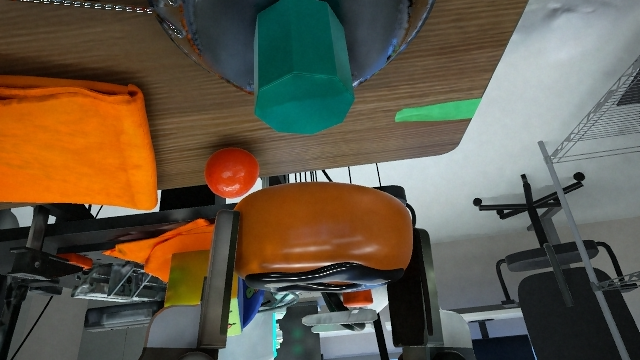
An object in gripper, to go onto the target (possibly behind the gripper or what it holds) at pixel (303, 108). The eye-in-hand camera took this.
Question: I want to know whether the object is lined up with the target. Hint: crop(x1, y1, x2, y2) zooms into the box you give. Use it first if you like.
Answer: crop(80, 0, 430, 350)
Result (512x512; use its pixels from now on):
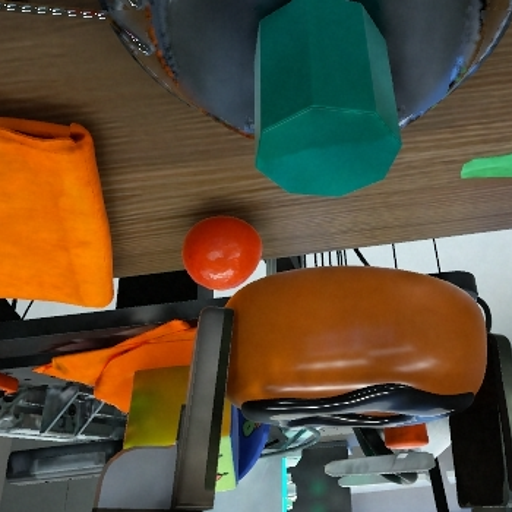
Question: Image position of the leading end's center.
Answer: (353, 300)
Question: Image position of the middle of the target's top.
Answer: (327, 158)
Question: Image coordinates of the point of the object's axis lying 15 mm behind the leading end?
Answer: (351, 362)
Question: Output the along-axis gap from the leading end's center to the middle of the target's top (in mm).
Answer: 40.0
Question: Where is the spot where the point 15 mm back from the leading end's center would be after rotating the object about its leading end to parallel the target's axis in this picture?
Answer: (358, 361)
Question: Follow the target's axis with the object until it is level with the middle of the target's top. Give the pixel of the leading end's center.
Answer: (340, 166)
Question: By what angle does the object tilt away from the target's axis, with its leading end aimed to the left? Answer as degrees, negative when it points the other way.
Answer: -6.2
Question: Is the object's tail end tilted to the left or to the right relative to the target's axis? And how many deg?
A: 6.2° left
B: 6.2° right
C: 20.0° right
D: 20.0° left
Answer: A
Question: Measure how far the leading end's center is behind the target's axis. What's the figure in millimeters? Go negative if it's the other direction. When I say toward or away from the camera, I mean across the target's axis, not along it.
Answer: +4.1
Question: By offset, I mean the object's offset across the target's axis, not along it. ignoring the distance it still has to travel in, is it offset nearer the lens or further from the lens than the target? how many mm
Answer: further from the lens, 4.1 mm
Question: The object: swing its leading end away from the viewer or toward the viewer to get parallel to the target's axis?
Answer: away
